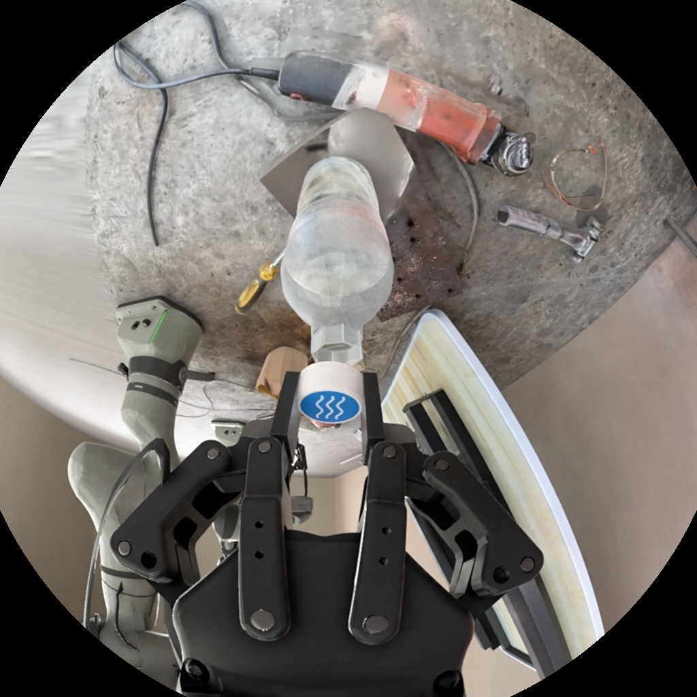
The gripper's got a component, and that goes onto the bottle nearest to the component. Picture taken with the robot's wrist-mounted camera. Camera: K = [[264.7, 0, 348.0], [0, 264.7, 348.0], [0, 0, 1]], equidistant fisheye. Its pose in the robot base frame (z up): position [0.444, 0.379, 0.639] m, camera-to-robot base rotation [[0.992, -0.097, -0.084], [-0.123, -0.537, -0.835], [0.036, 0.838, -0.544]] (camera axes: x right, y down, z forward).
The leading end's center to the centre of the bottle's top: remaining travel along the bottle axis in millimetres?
13.0 mm
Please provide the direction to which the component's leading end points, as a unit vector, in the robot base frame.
[0.02, -0.21, -0.98]
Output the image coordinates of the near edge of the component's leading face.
(331, 361)
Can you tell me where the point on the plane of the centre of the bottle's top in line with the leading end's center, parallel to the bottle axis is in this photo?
(331, 360)
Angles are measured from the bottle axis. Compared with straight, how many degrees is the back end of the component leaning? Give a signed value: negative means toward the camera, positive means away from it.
-12°
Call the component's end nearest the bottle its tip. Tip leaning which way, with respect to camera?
Away from the camera.
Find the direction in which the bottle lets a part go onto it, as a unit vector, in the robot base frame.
[0.00, 0.00, -1.00]
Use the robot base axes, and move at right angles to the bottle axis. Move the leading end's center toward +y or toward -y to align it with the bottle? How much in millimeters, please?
+y, 3.6 mm
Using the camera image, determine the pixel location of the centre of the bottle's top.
(337, 355)
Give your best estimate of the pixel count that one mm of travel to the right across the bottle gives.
2.0
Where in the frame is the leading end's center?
(331, 383)
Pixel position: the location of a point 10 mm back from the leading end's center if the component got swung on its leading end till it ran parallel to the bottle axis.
(331, 402)
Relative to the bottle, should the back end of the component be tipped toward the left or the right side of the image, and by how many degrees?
Toward the right side, 3 degrees
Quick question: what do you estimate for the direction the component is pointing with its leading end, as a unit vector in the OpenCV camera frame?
[0.01, -0.70, 0.71]
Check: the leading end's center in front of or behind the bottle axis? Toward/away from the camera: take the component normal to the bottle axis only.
Behind
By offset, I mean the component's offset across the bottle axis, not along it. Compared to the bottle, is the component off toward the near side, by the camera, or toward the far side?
Toward the far side, 4.2 mm.
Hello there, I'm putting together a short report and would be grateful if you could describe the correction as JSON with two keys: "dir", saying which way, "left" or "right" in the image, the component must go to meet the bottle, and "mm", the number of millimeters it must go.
{"dir": "right", "mm": 3.0}
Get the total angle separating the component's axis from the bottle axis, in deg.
12°
